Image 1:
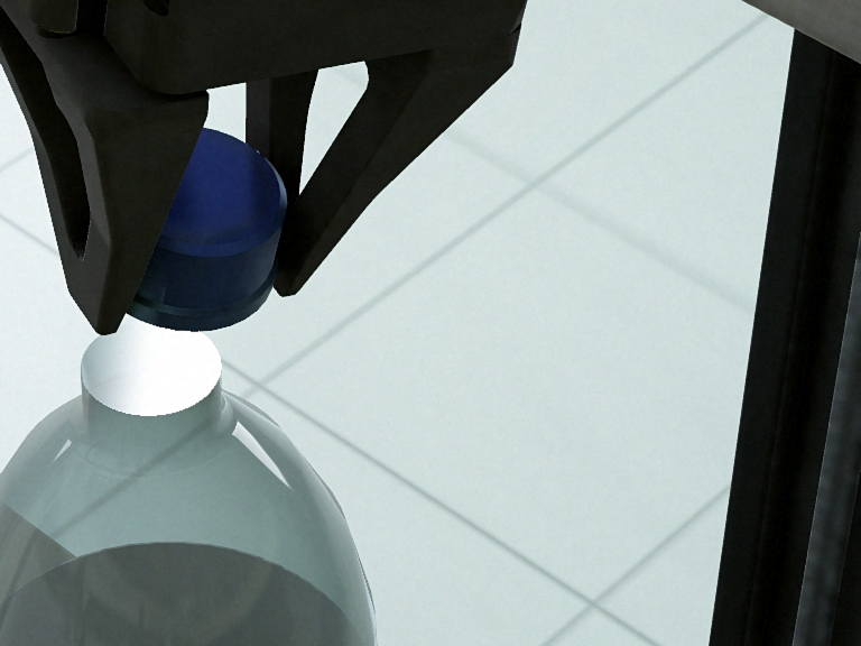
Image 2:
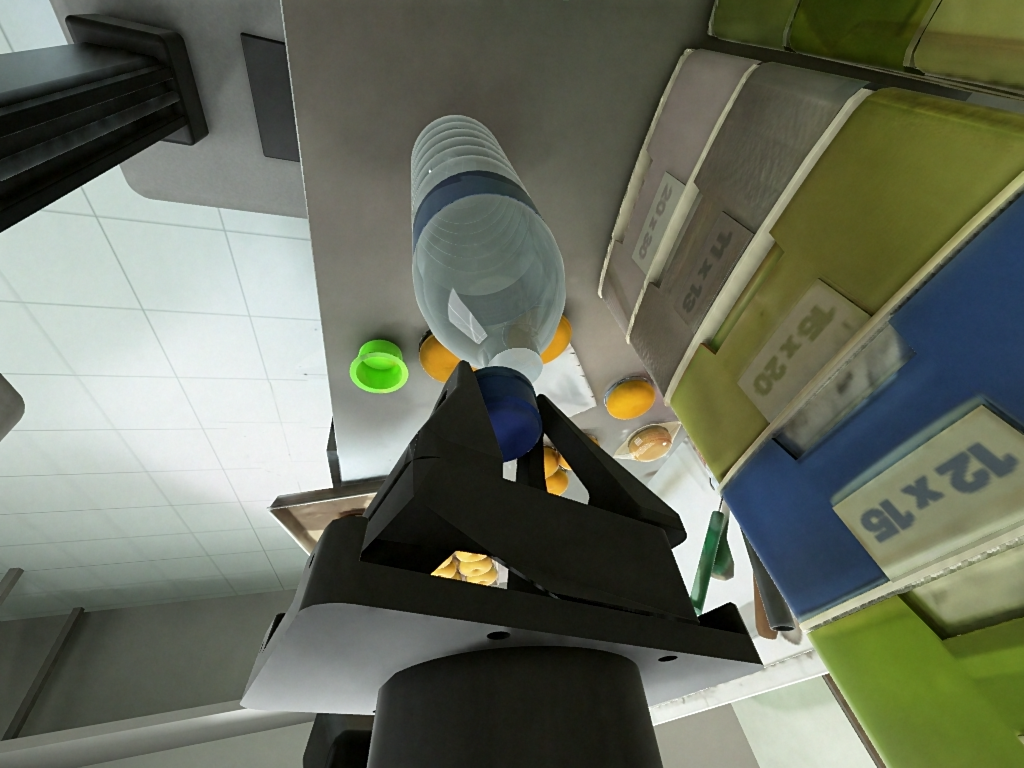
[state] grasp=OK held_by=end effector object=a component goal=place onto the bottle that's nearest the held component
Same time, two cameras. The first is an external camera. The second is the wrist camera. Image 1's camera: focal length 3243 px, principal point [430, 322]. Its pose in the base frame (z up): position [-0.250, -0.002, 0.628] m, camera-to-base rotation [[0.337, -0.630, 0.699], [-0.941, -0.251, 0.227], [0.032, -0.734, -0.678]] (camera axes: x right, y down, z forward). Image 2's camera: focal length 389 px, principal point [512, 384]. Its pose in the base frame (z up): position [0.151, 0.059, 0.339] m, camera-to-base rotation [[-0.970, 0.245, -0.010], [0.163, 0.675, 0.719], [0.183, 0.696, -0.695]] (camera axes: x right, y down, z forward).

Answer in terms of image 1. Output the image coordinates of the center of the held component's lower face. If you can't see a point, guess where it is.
[179, 261]

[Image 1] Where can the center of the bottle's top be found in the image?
[150, 366]

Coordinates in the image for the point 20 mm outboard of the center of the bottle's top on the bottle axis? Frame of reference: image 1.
[148, 286]

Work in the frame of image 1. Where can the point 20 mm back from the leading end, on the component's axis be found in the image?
[197, 184]

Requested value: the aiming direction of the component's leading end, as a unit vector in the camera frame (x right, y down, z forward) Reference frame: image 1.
[-0.21, 0.68, 0.70]

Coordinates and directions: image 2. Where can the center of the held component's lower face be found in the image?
[493, 402]

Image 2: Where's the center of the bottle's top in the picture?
[514, 370]

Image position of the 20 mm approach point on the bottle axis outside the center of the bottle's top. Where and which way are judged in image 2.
[523, 402]

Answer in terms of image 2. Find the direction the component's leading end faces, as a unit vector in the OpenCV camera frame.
[-0.14, -0.56, 0.82]

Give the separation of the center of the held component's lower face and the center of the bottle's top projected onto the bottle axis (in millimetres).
16.6 mm

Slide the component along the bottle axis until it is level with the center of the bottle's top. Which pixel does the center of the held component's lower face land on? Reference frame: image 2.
[488, 375]

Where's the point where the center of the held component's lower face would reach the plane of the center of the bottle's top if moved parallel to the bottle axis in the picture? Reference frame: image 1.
[181, 327]

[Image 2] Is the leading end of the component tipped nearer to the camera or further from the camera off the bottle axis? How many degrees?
further, 11°

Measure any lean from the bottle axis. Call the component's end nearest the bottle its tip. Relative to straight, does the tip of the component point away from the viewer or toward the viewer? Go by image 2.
away

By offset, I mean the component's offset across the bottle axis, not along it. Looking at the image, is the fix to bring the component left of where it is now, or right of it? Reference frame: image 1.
The fix is to bring it left.

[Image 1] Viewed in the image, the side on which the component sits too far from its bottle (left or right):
Right

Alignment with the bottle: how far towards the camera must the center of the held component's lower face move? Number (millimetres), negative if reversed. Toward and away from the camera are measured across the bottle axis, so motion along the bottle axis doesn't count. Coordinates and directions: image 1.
10.5

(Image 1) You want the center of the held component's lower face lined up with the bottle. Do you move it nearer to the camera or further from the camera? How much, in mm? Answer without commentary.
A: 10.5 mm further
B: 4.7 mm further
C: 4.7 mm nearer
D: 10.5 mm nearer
D
